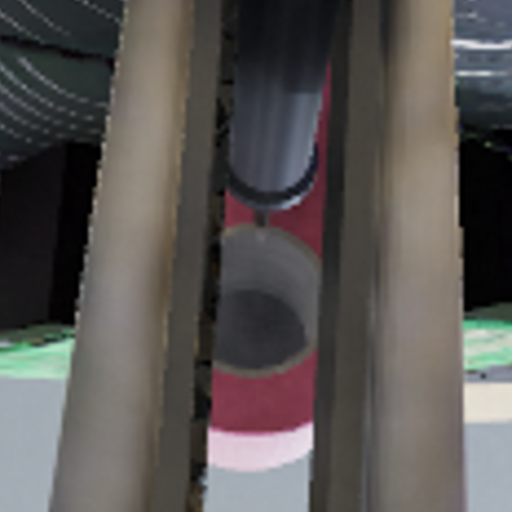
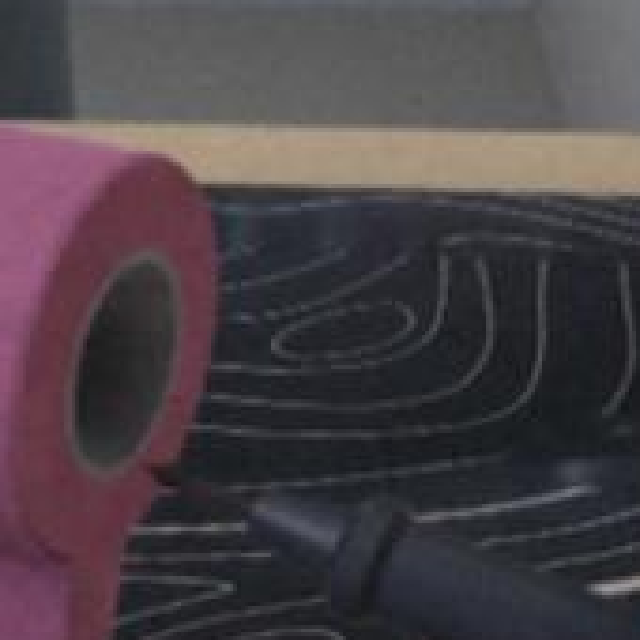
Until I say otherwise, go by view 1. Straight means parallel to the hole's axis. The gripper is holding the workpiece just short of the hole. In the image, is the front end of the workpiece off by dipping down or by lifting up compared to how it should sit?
down

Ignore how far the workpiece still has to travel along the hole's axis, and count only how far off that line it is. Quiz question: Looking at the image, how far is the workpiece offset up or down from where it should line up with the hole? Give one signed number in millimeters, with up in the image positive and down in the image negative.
+8.2 mm

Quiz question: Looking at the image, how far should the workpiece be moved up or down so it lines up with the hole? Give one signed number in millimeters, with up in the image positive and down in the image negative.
-8.2 mm

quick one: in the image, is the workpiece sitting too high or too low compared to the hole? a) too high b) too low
a

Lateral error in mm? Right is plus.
0.8 mm

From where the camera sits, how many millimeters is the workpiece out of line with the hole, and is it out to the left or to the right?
0.8 mm, to the right

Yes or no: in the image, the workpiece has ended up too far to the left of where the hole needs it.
No
